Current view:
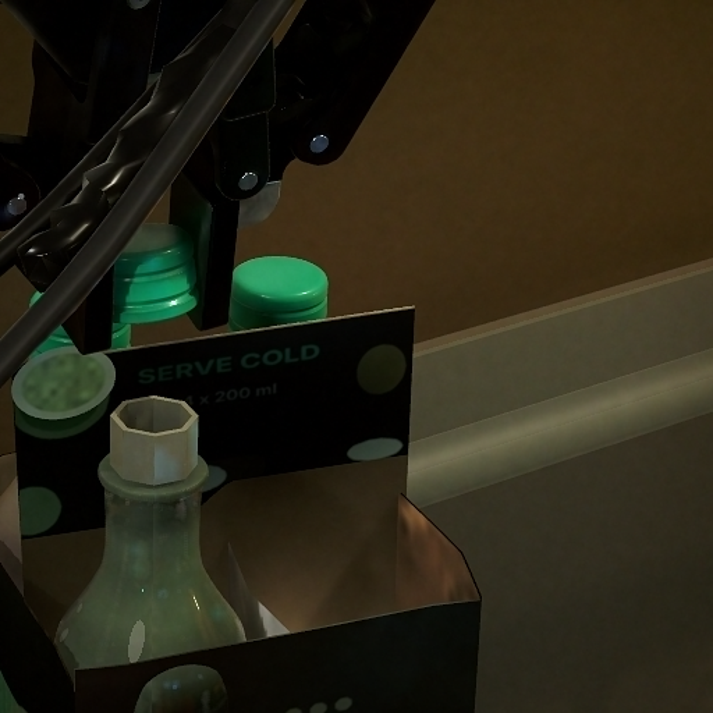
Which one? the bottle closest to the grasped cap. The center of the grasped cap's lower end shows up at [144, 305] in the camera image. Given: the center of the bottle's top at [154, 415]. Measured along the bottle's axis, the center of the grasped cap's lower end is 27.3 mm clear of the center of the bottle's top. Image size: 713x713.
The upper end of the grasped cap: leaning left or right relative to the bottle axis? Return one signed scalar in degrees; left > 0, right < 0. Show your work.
Leading end at [144, 305]
10 mm back along its center line: [140, 265]
If it were straight, that would be at [144, 267]
The difference has a component of 4.6 px left
At about 4.3 px/mm, that's 4.6 / 4.3 = 1.1 mm
Its upper end leans asin(1.1 / 10) = 6° that way, so its leading end points right
So: +6

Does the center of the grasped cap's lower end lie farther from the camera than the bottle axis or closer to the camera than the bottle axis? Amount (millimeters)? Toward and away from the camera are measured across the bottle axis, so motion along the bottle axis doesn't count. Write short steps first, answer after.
Leading end at [144, 305], bottle at [154, 415]
Gap along the axis ≈ 27.3 mm
Pushed straight on, it lands at [142, 408]
Its miss has a component of 6.8 px farther from the camera
Scale that way ≈ 1.95 px/mm
Offset = 6.8 / 1.95 = 3.5 mm
So: 3.5 mm farther

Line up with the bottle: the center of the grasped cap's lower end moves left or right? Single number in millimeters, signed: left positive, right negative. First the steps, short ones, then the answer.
Leading end at [144, 305], bottle at [154, 415]
Gap along the axis ≈ 27.3 mm
Pushed straight on, it lands at [142, 408]
Its miss has a component of 11.9 px left
Scale that way ≈ 4.21 px/mm
Offset = 11.9 / 4.21 = 2.8 mm
So: -2.8

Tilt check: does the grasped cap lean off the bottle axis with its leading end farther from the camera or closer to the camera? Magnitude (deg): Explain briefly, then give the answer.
Leading end at [144, 305]
10 mm back along its center line: [140, 265]
If it were straight, that would be at [144, 267]
The difference has a component of 2.0 px farther from the camera
At about 1.79 px/mm, that's 2.0 / 1.79 = 1.1 mm
Its upper end leans asin(1.1 / 10) = 6° that way, so its leading end points closer to the camera
So: 6° closer
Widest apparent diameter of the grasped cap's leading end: 110 px
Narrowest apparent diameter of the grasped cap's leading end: 36 px
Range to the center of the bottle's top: 68.5 cm
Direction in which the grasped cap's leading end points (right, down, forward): [0.07, 0.94, 0.35]
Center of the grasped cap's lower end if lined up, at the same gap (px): [156, 312]
